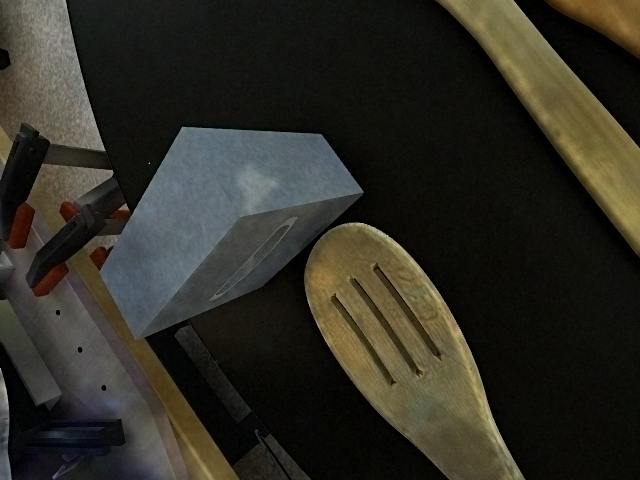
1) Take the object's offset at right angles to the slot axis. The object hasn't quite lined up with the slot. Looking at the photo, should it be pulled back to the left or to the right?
It should be pulled back to the left.
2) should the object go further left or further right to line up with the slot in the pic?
further left
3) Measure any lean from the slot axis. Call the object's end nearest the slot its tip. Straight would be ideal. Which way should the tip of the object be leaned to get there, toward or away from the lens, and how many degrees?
Toward the lens, 8°
